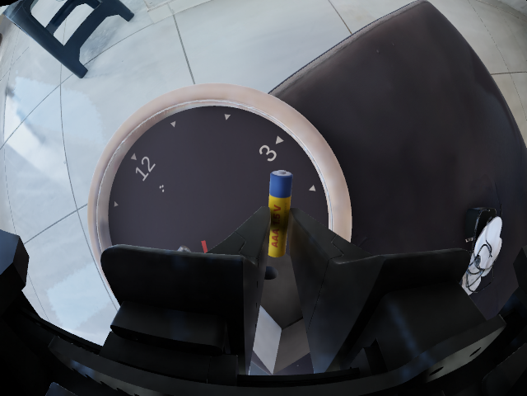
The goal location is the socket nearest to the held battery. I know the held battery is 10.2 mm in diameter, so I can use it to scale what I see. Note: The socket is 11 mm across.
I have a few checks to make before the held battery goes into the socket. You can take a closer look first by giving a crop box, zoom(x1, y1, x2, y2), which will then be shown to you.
zoom(210, 170, 360, 320)
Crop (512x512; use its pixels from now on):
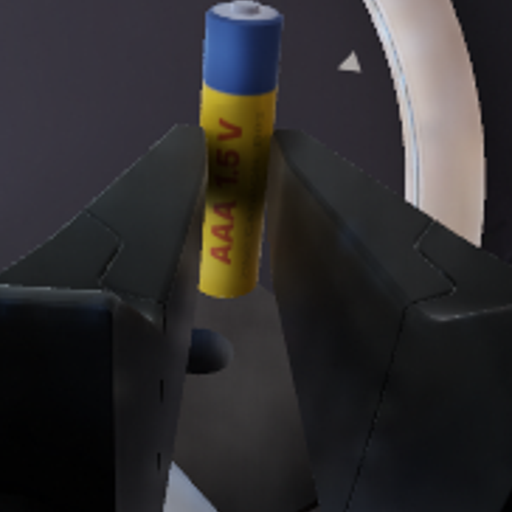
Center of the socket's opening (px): (197, 350)
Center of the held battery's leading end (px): (224, 281)
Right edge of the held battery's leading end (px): (257, 283)
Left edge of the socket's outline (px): (160, 347)
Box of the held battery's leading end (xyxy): [191, 263, 257, 301]
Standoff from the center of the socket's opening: 6.7 mm
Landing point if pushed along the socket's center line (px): (221, 315)
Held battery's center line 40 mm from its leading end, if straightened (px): (245, 33)

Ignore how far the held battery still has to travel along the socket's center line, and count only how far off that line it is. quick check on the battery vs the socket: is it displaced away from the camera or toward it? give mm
away from the camera, 9.3 mm

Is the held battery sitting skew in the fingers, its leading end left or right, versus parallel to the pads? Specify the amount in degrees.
0°

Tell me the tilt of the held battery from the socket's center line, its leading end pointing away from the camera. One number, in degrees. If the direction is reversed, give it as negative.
0

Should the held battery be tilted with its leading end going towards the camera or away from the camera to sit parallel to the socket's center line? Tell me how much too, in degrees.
0°
